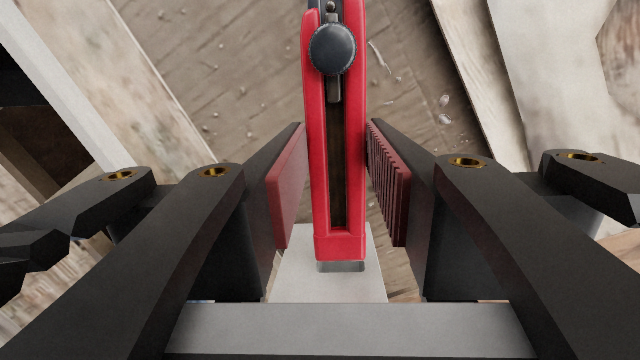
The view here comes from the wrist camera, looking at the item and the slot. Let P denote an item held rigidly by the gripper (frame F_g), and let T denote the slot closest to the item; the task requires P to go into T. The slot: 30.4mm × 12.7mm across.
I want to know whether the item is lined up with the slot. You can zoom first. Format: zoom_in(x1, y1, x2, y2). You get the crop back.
zoom_in(210, 60, 500, 350)
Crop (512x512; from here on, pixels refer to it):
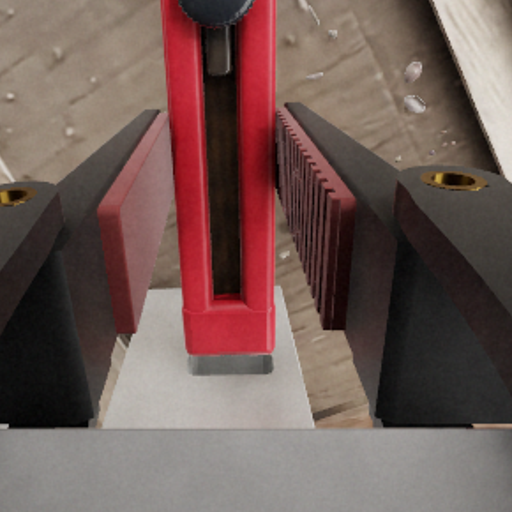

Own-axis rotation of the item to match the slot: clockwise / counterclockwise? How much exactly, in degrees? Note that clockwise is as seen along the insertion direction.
Clockwise, 1°

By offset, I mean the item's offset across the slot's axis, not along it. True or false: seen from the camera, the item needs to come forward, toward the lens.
False

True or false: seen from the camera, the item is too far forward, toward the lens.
True

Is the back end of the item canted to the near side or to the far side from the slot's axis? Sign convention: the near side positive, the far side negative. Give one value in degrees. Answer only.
1

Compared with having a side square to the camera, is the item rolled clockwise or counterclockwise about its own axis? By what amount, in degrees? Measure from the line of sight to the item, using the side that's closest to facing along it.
0°

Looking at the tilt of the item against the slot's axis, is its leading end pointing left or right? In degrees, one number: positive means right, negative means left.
-1
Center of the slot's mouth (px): [229, 362]
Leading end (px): [229, 348]
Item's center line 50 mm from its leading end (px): [224, 206]
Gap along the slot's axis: 10.8 mm
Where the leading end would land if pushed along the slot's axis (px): [231, 374]
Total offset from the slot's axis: 6.3 mm
